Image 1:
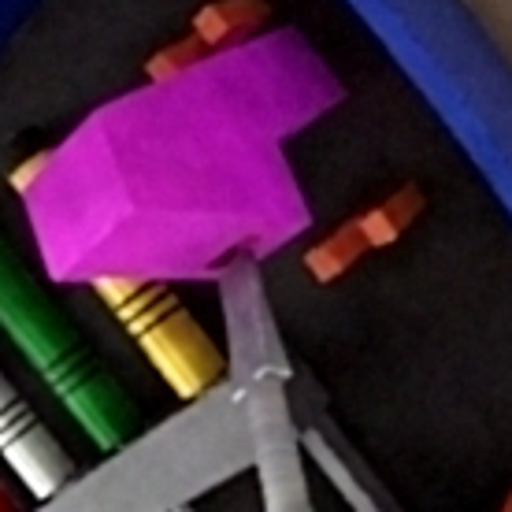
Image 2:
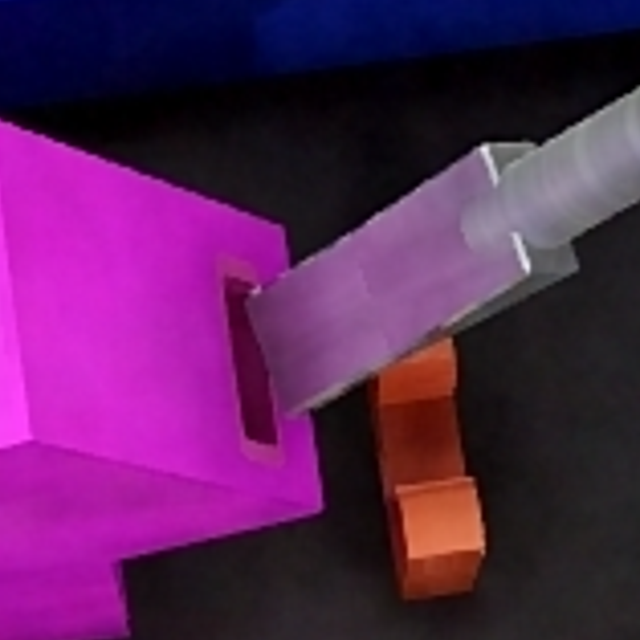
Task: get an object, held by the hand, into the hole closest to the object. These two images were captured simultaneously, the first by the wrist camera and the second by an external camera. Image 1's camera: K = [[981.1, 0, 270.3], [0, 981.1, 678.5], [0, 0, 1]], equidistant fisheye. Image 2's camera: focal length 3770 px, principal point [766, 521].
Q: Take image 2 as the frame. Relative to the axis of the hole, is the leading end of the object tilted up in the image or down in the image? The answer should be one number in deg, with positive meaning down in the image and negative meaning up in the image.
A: 11.8
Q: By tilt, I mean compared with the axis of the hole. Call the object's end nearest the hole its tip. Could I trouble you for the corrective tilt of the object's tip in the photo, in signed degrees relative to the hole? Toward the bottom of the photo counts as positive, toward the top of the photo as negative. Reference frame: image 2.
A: -11.8°
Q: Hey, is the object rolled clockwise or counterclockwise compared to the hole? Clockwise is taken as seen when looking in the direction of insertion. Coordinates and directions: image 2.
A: Counterclockwise
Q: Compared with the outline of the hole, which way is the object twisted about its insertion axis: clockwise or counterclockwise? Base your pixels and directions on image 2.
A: It's twisted counterclockwise.
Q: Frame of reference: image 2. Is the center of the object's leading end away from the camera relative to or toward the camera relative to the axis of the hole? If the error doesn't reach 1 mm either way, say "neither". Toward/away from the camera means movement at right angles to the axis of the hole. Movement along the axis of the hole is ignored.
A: neither
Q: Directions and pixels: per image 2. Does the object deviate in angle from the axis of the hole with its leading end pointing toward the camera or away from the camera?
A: Away
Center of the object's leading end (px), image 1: [234, 261]
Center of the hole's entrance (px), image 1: [233, 252]
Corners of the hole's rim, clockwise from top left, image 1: [201, 268], [247, 234], [267, 236], [221, 269]
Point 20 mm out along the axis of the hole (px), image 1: [275, 358]
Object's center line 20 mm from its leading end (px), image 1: [255, 356]
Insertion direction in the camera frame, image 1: [-0.35, -0.94, -0.05]
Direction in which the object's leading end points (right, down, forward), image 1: [-0.18, -0.94, 0.28]
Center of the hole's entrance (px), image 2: [250, 360]
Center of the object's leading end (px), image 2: [270, 358]
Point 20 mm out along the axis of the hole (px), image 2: [515, 293]
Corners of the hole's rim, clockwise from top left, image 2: [221, 272], [255, 284], [278, 447], [244, 438]
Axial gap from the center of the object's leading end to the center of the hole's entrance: 1.6 mm
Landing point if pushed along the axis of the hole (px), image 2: [248, 363]
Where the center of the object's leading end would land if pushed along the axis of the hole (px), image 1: [231, 253]
